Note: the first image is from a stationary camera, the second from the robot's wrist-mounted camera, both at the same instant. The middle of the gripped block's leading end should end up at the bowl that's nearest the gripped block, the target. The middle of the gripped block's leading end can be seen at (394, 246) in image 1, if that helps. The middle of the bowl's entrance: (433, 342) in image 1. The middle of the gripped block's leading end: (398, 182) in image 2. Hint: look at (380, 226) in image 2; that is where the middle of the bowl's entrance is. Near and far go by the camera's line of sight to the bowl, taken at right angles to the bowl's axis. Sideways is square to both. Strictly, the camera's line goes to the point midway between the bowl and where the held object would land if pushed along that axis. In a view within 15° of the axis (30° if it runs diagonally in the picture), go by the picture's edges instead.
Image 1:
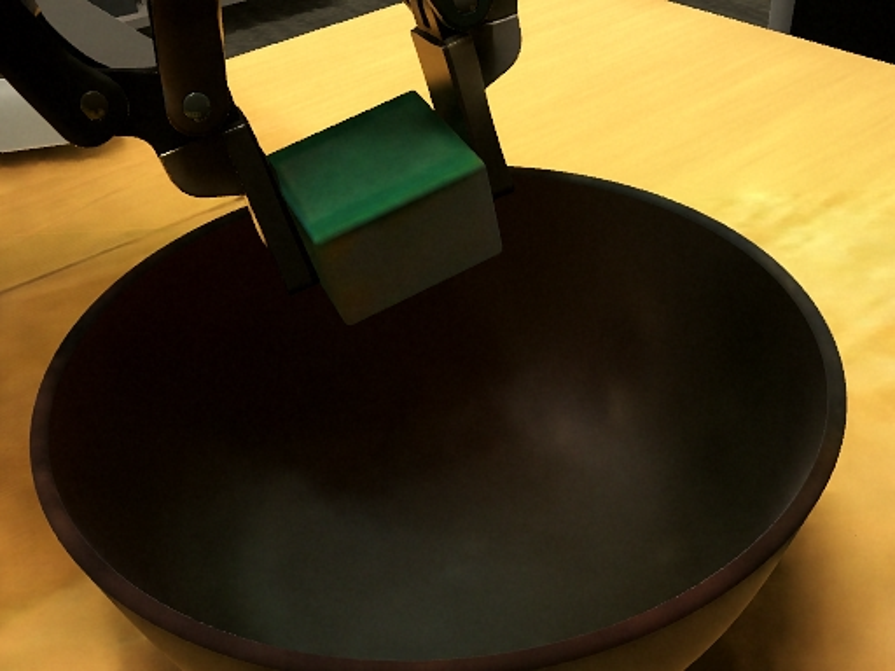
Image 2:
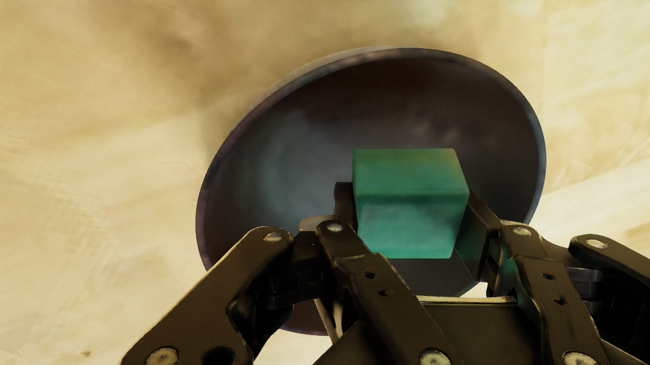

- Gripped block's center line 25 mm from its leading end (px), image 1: (368, 162)
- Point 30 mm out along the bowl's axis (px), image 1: (423, 221)
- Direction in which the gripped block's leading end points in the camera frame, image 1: [0.20, 0.67, 0.72]
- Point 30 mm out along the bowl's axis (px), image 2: (402, 273)
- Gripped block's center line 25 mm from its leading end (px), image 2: (406, 226)
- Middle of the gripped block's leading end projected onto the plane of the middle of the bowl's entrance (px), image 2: (393, 173)
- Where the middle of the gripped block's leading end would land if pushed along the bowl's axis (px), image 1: (397, 271)
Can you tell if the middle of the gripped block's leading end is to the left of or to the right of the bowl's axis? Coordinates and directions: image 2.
Right
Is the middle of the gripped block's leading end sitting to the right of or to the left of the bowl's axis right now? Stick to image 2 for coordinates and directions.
Right
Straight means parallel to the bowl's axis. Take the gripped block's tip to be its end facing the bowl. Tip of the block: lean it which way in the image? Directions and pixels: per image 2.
Left
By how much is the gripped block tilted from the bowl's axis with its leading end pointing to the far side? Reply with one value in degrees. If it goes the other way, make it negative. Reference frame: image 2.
-1
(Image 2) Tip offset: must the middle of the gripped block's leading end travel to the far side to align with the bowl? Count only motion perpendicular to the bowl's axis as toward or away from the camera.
Yes
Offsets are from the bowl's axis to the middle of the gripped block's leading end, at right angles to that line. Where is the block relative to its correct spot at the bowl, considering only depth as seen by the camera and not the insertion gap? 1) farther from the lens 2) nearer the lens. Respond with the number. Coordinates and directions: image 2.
2
